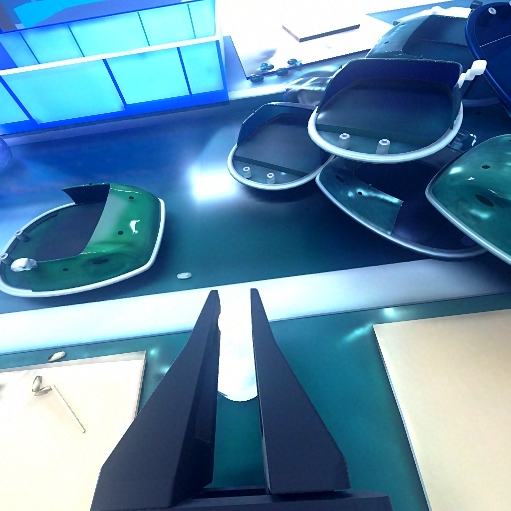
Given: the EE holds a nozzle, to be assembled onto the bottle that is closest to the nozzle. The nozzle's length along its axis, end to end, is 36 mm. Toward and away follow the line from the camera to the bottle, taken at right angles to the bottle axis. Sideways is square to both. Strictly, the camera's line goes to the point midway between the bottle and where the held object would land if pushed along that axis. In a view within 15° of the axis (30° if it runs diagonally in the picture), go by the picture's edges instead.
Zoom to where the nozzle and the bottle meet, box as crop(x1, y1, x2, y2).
crop(190, 250, 300, 360)
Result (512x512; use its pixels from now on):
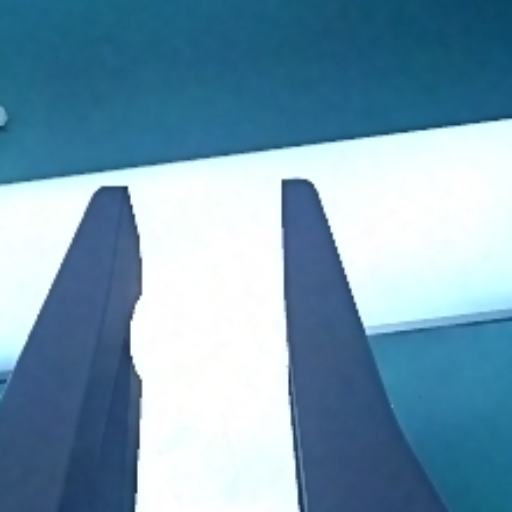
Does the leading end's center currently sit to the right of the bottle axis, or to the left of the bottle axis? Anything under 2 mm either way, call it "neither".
Right
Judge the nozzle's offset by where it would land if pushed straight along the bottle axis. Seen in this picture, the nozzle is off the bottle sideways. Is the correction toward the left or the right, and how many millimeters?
Toward the left, 8 mm
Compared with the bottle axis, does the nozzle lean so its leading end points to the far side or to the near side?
Far side
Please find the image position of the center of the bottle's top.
[167, 414]
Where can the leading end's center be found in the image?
[218, 351]
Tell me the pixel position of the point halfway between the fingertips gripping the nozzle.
[208, 209]
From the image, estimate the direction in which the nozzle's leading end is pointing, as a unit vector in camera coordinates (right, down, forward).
[0.01, 0.37, 0.93]
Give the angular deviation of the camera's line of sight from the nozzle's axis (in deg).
7.6°
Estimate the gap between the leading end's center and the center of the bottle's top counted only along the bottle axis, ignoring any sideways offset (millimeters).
12 mm
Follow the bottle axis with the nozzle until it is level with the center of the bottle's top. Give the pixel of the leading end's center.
[234, 389]
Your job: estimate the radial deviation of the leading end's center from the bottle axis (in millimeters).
9 mm
